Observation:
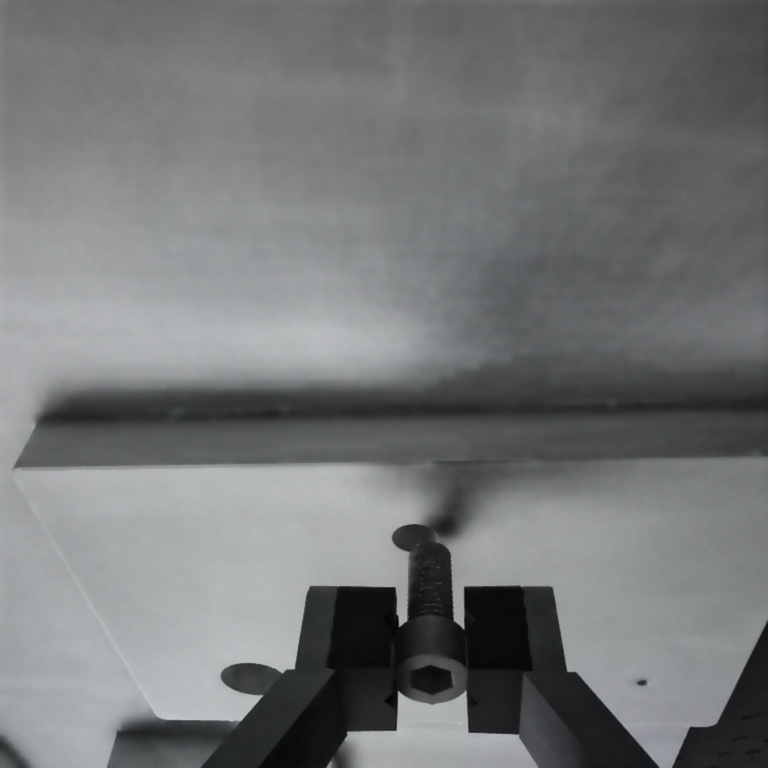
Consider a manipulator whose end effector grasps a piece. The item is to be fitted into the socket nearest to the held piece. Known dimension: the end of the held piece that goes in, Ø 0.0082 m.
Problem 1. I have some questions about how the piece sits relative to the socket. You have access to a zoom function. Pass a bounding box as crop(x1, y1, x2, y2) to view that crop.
crop(340, 490, 590, 740)
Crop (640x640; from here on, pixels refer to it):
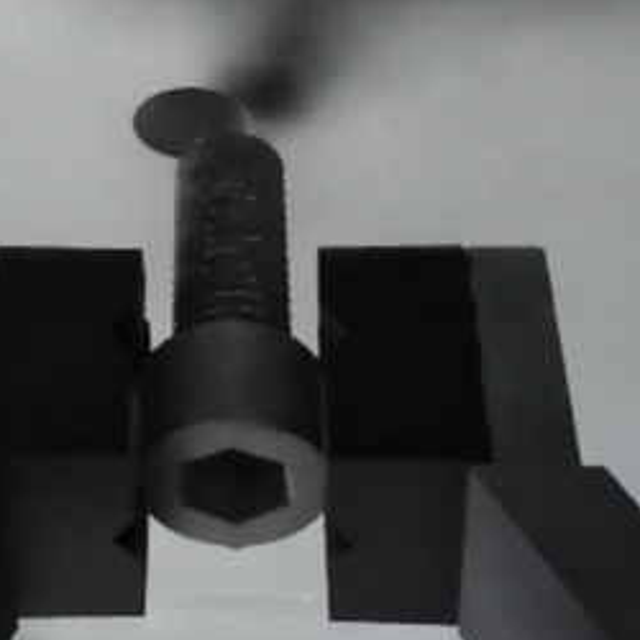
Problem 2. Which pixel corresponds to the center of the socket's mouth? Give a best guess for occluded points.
(192, 125)
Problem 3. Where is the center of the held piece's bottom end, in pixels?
(229, 167)
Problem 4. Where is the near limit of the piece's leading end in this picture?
(229, 126)
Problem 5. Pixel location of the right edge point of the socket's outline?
(251, 126)
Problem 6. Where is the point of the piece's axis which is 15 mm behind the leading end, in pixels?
(231, 322)
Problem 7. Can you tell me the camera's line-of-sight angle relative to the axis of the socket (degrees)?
54
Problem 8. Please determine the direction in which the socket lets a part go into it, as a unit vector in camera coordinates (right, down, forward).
[0.05, -0.67, 0.74]
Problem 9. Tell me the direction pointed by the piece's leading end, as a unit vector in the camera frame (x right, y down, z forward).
[0.04, -0.52, 0.85]
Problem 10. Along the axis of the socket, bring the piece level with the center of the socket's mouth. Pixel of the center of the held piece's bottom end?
(229, 125)
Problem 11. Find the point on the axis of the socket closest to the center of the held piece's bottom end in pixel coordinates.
(191, 167)
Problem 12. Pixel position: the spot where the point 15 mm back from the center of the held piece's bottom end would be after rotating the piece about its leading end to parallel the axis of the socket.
(229, 346)
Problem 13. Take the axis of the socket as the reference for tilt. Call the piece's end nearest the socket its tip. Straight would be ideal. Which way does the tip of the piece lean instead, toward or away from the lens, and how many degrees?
Away from the lens, 10°
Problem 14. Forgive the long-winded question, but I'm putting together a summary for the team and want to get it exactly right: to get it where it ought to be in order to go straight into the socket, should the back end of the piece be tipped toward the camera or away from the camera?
Away
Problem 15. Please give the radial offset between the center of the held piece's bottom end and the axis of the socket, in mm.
3
